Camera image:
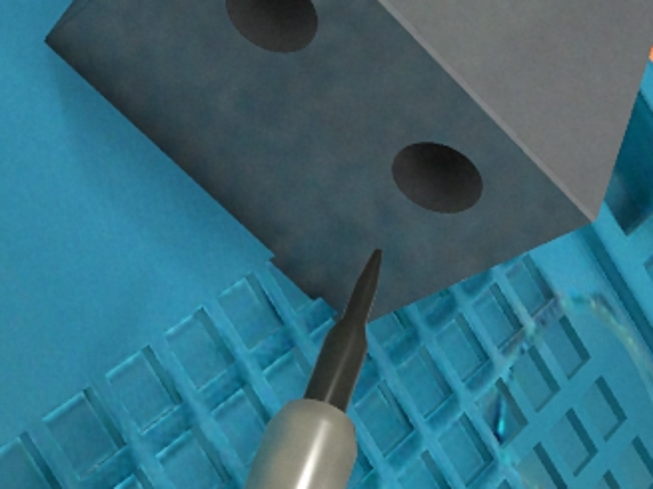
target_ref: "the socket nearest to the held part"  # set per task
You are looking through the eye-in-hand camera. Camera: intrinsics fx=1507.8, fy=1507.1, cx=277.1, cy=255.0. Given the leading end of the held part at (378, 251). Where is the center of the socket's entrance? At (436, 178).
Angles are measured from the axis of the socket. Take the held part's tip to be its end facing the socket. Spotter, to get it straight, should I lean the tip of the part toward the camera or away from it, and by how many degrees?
Away from the camera, 5°
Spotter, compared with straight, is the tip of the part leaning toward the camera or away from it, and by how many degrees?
Toward the camera, 5°
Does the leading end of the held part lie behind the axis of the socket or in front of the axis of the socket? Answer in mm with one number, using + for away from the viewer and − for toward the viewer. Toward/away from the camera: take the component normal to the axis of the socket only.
2.2
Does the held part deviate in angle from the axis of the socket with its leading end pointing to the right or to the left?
left
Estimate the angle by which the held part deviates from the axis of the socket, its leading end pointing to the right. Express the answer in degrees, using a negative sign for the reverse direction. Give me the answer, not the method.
-4
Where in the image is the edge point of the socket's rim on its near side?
(450, 147)
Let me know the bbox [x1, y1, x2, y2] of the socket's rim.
[391, 142, 482, 213]
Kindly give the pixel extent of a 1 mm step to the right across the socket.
11.1
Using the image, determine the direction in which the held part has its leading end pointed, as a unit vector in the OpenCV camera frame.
[0.31, -0.76, 0.57]
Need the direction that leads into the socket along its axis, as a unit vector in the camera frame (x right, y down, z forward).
[0.35, -0.69, 0.64]
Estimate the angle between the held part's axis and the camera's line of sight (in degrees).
54 degrees
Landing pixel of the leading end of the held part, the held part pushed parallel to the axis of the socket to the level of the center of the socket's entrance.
(408, 184)
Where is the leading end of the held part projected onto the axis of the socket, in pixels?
(407, 246)
